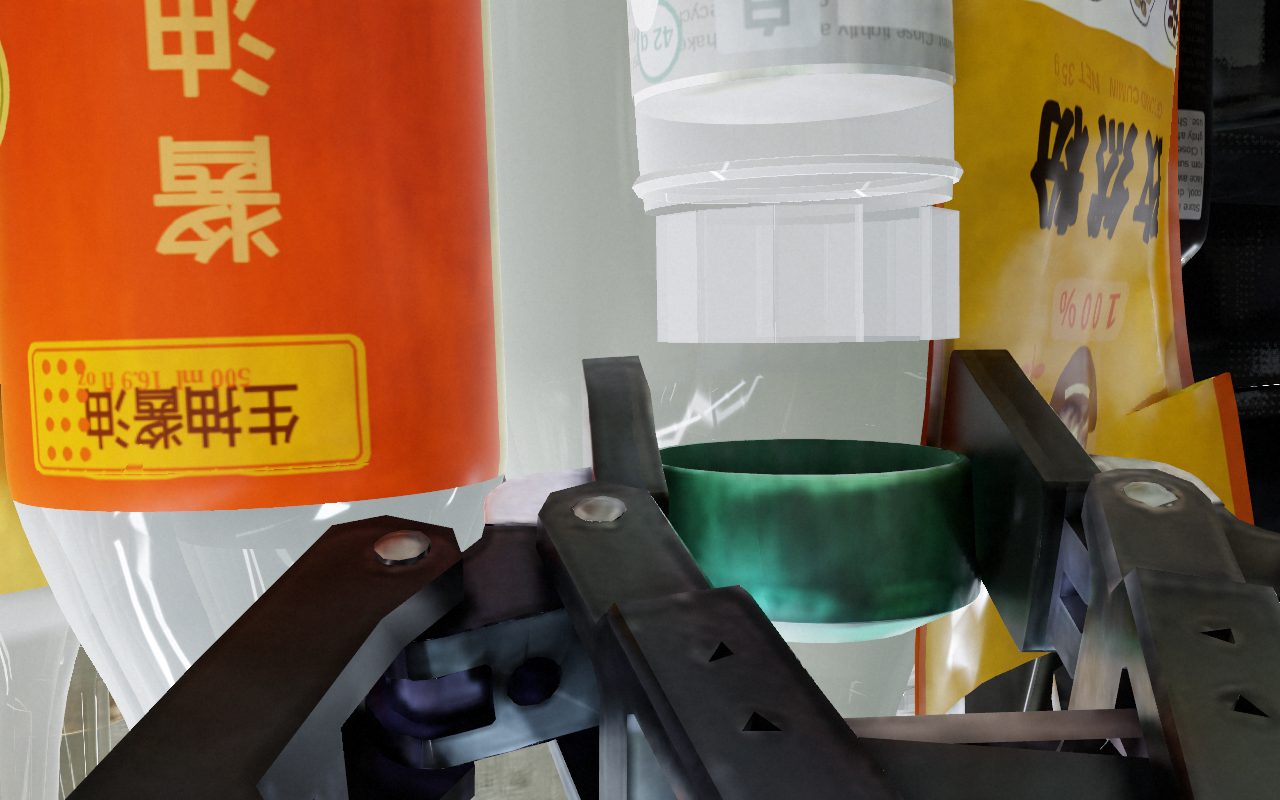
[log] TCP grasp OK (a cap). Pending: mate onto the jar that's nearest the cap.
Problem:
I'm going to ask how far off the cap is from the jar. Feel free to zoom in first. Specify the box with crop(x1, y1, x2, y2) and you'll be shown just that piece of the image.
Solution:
crop(570, 240, 1060, 730)
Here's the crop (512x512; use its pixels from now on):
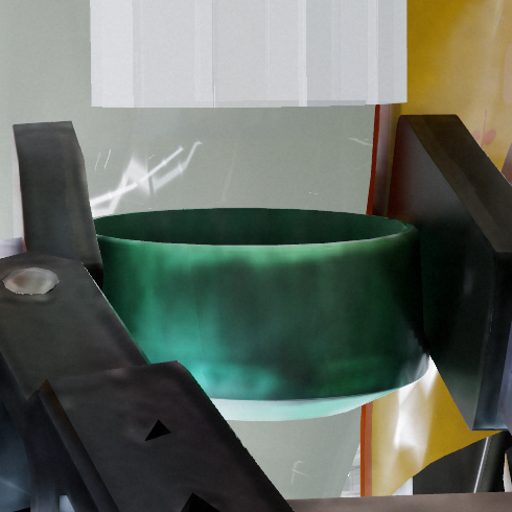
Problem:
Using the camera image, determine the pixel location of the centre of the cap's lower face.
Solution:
x=241, y=224
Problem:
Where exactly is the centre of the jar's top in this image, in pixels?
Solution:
x=243, y=105
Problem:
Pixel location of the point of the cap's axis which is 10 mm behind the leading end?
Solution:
x=241, y=309
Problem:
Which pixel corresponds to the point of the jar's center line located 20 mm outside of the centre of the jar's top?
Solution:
x=246, y=278
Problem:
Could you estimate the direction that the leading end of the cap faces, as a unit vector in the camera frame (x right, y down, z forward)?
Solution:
[-0.01, -1.00, -0.07]
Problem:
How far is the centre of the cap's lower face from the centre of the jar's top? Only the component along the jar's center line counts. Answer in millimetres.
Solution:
13.9 mm
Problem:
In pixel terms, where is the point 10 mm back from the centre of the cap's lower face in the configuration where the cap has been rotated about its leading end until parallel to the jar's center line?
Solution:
x=243, y=309
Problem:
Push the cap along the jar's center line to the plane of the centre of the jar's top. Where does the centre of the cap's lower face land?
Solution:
x=239, y=104
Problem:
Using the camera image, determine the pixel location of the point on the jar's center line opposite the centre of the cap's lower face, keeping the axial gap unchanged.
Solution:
x=245, y=225
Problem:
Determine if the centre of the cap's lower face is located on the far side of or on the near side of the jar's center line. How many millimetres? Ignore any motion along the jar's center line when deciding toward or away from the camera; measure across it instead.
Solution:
Can't tell exactly from this view: probably between 16.0 mm to the near side and 6.0 mm to the far side. A closer look or another angle would help.
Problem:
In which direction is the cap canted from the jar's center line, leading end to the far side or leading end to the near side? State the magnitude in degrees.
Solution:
0°
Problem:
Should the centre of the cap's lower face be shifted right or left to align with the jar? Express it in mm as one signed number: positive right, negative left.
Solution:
0.5
